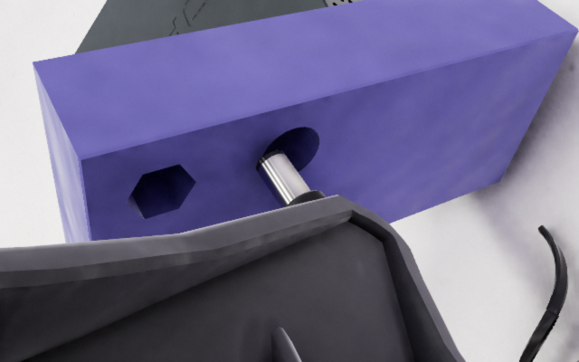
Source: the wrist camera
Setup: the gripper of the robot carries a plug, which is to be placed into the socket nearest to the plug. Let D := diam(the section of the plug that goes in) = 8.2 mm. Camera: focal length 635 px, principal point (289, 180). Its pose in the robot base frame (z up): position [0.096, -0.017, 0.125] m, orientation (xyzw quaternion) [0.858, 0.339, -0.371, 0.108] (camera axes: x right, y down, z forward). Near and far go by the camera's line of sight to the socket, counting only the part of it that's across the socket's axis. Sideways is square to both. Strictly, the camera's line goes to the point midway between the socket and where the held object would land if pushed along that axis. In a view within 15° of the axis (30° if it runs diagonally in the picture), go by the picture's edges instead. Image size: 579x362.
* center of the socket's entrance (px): (290, 154)
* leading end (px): (268, 159)
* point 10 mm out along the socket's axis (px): (320, 192)
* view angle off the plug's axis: 63°
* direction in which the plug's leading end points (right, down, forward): [-0.52, -0.75, 0.42]
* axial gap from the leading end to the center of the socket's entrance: 1.6 mm
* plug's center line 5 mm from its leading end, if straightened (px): (283, 179)
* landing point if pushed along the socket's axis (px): (264, 153)
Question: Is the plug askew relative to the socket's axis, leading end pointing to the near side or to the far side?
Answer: near side
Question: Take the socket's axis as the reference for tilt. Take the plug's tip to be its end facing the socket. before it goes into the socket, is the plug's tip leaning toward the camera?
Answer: yes
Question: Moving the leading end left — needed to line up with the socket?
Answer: no
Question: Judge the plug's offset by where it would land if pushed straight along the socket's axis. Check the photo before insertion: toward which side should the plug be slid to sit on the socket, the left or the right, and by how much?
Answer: The right, 3.5 mm
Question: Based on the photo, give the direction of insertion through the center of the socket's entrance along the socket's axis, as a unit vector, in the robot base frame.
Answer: [-1.00, 0.00, 0.00]
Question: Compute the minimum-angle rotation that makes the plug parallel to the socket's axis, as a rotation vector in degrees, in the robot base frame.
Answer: [0, -7, 7]
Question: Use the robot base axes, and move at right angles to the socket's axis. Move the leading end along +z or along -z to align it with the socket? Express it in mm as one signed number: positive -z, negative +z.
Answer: 5.7
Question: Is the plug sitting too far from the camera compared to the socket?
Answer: No
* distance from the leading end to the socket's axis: 5.8 mm
